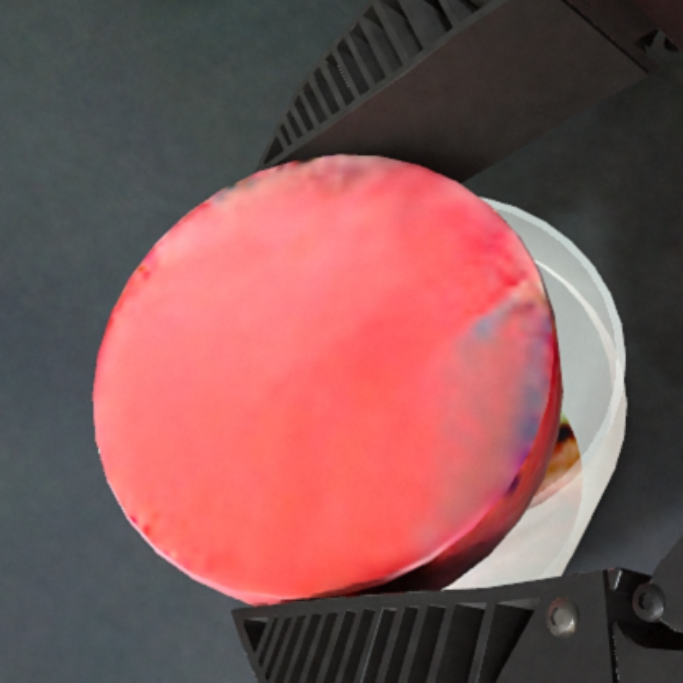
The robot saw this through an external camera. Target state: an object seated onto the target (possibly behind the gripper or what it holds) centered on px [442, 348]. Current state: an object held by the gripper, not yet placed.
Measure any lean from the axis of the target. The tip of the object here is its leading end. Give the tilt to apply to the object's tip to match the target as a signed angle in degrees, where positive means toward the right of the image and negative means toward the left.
-8°
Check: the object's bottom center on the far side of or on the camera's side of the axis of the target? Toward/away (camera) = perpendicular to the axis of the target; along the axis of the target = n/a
Camera's side
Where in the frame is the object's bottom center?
[340, 390]
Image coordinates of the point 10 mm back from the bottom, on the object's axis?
[324, 367]
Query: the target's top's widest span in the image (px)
364
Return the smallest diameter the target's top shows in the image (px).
333
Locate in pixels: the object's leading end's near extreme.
[373, 615]
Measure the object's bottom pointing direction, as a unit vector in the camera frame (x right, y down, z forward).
[0.19, 0.43, 0.88]
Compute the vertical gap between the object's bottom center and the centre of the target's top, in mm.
9.7
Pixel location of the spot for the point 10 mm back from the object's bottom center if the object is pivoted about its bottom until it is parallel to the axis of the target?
[332, 367]
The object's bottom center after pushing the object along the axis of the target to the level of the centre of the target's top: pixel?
[346, 410]
